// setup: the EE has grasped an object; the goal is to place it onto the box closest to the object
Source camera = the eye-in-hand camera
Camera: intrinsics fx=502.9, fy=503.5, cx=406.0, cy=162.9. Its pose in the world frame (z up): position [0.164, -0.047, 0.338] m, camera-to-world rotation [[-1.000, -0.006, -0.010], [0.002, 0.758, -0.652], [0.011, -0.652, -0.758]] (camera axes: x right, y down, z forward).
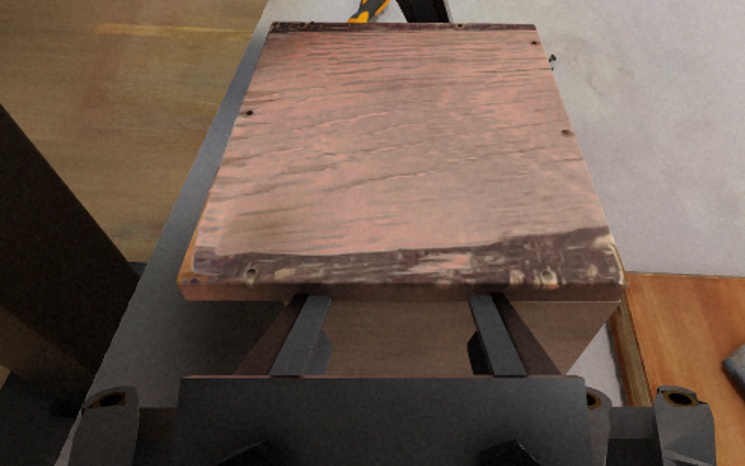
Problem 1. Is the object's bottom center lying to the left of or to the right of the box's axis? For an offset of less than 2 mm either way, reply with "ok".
left

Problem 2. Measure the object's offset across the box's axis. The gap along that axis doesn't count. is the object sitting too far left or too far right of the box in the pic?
too far left

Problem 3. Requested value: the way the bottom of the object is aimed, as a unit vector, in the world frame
[0.00, 0.08, -1.00]

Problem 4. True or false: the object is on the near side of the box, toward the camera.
True

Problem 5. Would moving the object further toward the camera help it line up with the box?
No

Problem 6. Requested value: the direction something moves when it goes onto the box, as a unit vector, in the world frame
[0.00, 0.00, -1.00]

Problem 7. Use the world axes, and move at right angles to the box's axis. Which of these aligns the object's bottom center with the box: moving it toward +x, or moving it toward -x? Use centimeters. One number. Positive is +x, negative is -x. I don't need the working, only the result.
-2.19

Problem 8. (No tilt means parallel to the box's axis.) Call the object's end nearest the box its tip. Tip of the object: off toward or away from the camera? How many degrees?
Toward, 5°

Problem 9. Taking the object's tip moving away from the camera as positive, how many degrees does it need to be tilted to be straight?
5°

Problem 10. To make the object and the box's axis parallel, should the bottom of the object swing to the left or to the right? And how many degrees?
0 degrees
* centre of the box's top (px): (443, 156)
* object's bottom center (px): (403, 137)
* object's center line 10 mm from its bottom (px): (403, 121)
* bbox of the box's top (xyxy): [281, 59, 622, 303]
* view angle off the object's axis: 48 degrees
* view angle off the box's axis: 42 degrees
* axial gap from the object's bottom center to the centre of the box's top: 3.76 cm
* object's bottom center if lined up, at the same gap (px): (448, 106)
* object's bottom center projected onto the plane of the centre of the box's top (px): (402, 188)
